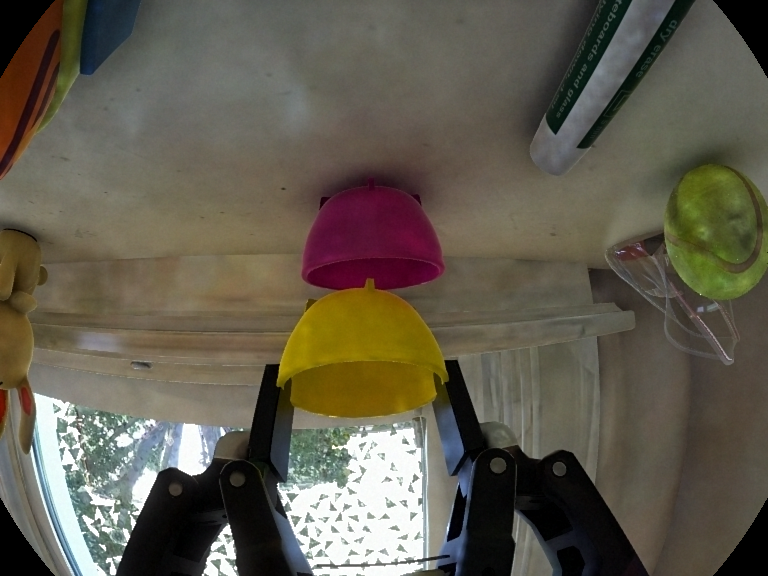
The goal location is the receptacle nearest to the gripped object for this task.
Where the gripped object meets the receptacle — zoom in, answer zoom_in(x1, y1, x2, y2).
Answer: zoom_in(220, 140, 540, 460)
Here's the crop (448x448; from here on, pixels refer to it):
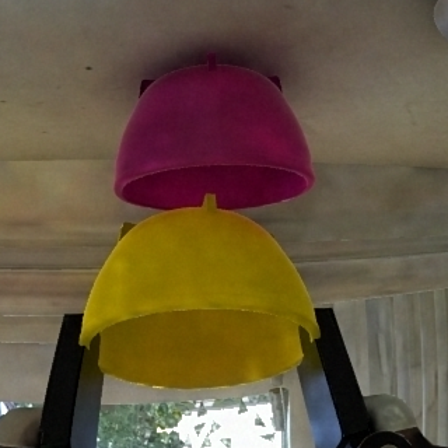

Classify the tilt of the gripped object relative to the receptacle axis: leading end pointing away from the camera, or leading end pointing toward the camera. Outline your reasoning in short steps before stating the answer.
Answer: If it were straight, the gripped object would be seen about 83° from end-on
It's seen about 55° from end-on
Its rear end leans 83 - 55 = 28° toward the camera, so its leading end points away from the camera
=> Away

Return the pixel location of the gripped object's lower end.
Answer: [195, 244]

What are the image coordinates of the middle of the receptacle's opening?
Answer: [214, 192]

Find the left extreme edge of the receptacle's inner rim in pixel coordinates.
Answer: [123, 196]

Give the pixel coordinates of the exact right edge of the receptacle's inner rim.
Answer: [305, 189]

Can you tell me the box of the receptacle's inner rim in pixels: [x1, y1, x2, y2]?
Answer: [121, 165, 307, 211]

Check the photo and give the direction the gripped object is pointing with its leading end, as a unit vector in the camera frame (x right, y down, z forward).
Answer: [-0.08, -0.76, 0.64]

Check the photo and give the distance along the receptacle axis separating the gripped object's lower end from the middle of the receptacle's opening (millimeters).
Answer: 14.9 mm

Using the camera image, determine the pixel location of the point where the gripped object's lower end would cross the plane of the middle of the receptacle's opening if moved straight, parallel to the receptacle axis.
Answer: [193, 193]

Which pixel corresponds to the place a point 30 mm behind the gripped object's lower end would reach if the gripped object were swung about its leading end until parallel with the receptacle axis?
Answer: [201, 348]
